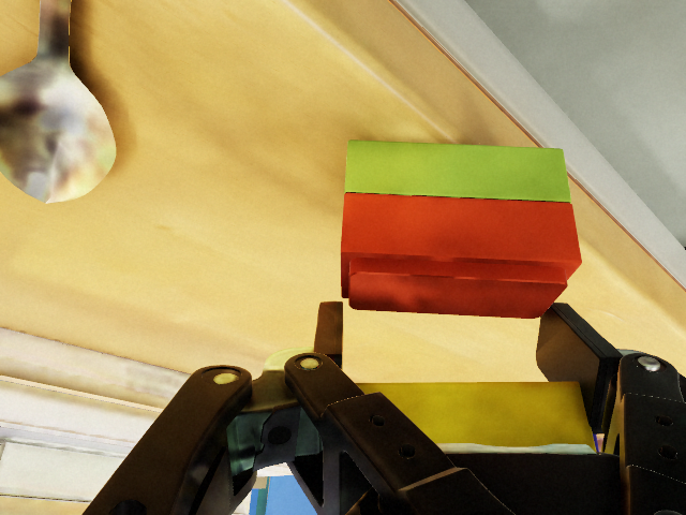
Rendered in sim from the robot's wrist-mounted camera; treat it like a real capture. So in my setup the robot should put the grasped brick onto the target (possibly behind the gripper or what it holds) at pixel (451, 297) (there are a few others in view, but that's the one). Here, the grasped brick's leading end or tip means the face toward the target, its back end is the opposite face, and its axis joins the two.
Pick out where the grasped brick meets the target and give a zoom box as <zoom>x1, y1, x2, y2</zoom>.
<zoom>240, 155, 600, 515</zoom>
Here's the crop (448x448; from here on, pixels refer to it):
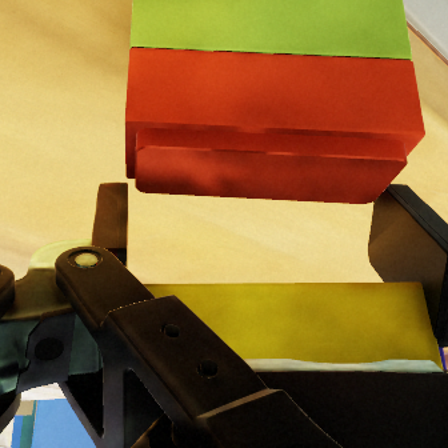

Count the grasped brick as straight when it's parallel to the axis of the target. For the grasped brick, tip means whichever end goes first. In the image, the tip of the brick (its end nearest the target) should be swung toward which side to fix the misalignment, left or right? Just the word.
right

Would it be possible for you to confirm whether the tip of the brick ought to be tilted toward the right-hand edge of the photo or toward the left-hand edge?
It ought to be tilted toward the right-hand edge.

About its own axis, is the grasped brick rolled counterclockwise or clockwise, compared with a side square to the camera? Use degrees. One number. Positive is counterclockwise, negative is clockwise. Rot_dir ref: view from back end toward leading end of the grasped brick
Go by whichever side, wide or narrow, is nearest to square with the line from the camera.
-12

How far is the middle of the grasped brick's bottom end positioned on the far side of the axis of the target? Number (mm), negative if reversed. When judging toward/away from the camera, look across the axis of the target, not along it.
+12

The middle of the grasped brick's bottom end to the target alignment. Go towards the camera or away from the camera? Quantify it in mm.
12 mm towards

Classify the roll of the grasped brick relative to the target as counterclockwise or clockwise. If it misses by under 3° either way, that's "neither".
neither

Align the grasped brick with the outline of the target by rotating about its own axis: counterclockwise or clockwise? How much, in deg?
1° counterclockwise
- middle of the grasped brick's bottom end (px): x=258, y=301
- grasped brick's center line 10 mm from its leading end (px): x=262, y=346
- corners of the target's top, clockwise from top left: x=134, y=146, x=414, y=160, x=372, y=206, x=134, y=193
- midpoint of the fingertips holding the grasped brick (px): x=243, y=209
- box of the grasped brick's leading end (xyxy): [118, 281, 424, 317]
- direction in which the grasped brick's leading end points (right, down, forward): [-0.01, -0.88, 0.48]
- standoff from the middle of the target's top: 25 mm
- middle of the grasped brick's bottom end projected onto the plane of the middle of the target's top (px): x=254, y=198
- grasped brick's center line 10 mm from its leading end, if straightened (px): x=259, y=346
